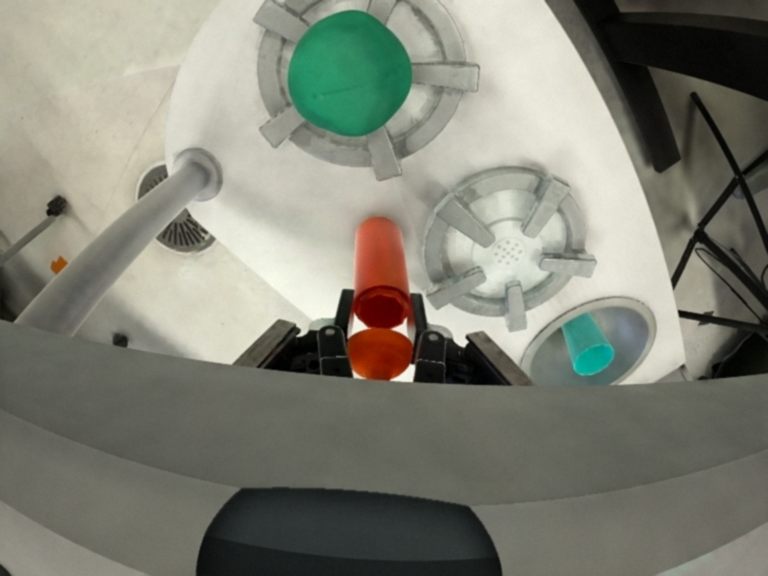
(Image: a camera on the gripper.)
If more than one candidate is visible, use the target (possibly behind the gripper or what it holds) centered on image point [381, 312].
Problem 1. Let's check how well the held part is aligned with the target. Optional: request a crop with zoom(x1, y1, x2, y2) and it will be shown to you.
zoom(280, 240, 440, 400)
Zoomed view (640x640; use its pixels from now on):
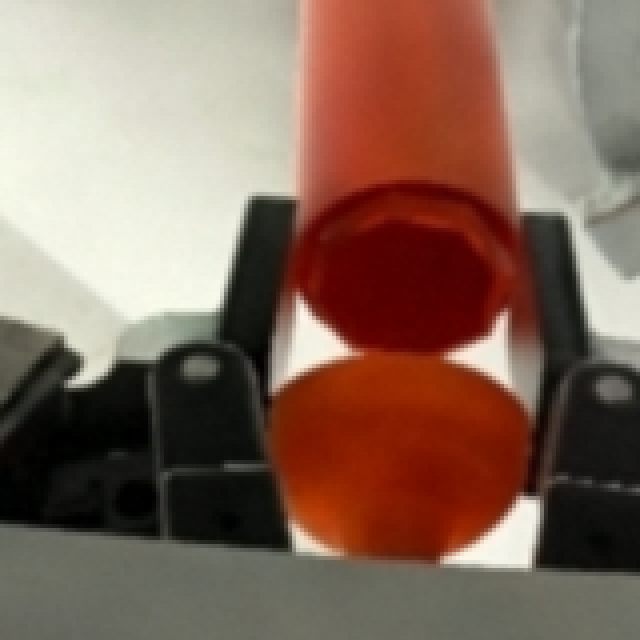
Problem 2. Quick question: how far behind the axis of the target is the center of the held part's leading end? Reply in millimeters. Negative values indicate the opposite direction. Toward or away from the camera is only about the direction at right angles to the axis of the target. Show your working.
Leading end at (396, 441), target at (407, 290)
Gap along the axis ≈ 32.8 mm
Pushed straight on, it lands at (406, 273)
Its miss has a component of 16.6 px toward the viewer
Scale that way ≈ 5.3 px/mm
Offset = 16.6 / 5.3 = 3.1 mm
Answer: -3.1
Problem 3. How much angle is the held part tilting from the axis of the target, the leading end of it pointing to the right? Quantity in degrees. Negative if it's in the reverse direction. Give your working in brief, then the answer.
Leading end at (396, 441)
10 mm back along its center line: (392, 505)
If it were straight, that would be at (392, 501)
The difference has a component of 0.5 px to the right
At about 8.23 px/mm, that's 0.5 / 8.23 = 0.1 mm
Its rear end leans asin(0.1 / 10) = 1° that way, so its leading end points to the left
Answer: -1
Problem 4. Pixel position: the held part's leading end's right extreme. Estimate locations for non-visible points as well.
(535, 448)
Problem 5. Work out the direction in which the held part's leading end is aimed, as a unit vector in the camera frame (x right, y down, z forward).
[0.03, -0.66, 0.75]
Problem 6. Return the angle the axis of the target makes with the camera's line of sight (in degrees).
41°
